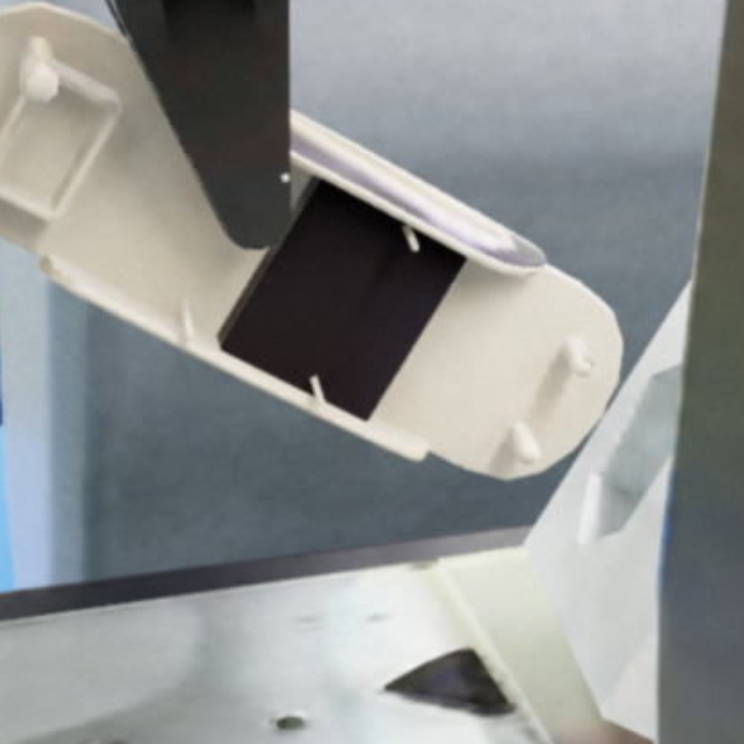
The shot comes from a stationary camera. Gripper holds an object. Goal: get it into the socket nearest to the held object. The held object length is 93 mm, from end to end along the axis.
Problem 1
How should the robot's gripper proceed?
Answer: Move the object 0.0019 m toward the bottom of the picture. Then slide it straight in.
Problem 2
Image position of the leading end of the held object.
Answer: [599, 416]
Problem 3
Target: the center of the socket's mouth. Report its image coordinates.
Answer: [636, 451]
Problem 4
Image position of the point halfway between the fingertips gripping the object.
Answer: [249, 224]
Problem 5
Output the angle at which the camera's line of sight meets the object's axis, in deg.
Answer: 68 degrees
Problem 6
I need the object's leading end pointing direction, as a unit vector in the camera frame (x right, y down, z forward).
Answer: [0.82, 0.43, 0.38]
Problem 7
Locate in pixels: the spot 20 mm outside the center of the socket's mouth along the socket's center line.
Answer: [508, 386]
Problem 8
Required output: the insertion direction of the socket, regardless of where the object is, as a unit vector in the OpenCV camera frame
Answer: [0.82, 0.42, 0.38]
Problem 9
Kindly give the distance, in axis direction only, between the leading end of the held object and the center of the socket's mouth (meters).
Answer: 0.0070 m
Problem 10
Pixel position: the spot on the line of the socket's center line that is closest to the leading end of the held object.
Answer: [592, 429]
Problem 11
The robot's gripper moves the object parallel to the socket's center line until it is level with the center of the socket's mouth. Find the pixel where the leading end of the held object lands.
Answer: [643, 438]
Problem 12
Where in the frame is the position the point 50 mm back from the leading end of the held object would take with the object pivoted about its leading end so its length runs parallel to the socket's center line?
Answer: [261, 243]
